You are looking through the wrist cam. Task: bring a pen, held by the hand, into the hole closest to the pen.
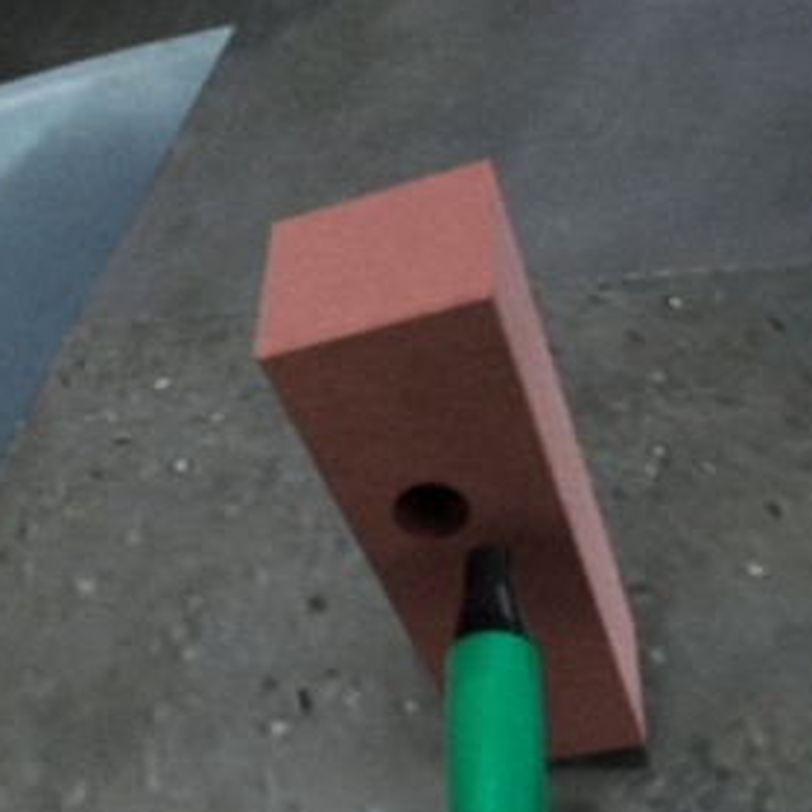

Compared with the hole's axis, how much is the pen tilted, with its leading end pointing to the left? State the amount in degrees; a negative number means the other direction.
1

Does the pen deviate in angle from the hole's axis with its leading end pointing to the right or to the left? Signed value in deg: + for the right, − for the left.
-1

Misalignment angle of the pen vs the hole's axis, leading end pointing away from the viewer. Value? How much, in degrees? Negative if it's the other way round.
-1

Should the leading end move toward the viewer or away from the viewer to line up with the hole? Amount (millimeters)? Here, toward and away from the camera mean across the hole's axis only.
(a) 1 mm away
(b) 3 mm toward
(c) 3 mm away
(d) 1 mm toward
b

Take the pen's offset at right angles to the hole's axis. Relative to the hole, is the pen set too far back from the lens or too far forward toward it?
Too far back from the lens, 3 mm.

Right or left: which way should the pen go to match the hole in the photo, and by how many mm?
Left, 8 mm

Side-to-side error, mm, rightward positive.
8 mm
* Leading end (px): (488, 555)
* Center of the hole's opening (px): (431, 511)
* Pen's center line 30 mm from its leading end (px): (493, 742)
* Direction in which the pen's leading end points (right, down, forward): [0.00, -0.83, 0.56]
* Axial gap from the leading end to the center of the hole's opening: 5 mm
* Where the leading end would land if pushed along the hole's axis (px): (487, 526)
